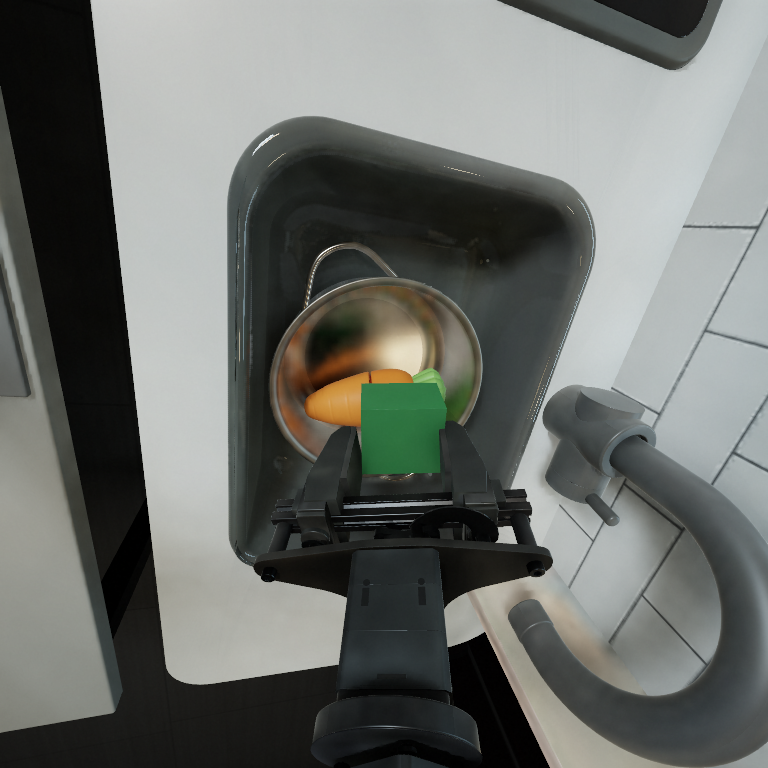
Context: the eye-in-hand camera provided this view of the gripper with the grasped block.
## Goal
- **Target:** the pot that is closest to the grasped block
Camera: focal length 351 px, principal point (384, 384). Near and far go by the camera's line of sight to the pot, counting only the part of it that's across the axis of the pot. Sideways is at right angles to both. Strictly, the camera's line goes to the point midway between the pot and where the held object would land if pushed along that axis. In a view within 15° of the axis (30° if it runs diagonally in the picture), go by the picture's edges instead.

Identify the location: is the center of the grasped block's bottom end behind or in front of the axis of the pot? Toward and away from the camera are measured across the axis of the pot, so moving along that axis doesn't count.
Behind
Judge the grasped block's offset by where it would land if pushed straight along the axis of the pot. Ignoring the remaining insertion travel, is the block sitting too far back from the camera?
Yes.
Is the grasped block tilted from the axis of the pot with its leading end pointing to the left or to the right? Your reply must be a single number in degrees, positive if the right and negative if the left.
+10.7
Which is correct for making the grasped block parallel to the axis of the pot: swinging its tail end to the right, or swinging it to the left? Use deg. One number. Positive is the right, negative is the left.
+10.7
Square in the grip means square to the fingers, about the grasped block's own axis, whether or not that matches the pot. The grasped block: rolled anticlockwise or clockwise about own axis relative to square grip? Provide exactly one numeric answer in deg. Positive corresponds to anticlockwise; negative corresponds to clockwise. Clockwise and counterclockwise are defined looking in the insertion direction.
-6.8
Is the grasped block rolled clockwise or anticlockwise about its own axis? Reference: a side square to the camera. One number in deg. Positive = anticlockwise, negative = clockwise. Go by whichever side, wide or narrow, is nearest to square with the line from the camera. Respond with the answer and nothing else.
-9.1
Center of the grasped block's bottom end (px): (398, 413)
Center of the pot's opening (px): (383, 389)
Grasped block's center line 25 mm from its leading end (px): (402, 441)
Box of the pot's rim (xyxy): [275, 283, 478, 473]
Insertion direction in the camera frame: [-0.23, -0.40, 0.89]
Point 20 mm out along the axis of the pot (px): (392, 405)
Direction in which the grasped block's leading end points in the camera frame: [-0.05, -0.45, 0.89]
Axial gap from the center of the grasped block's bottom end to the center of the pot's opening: 1.63 cm
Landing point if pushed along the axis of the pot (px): (390, 400)
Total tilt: 11.0 degrees
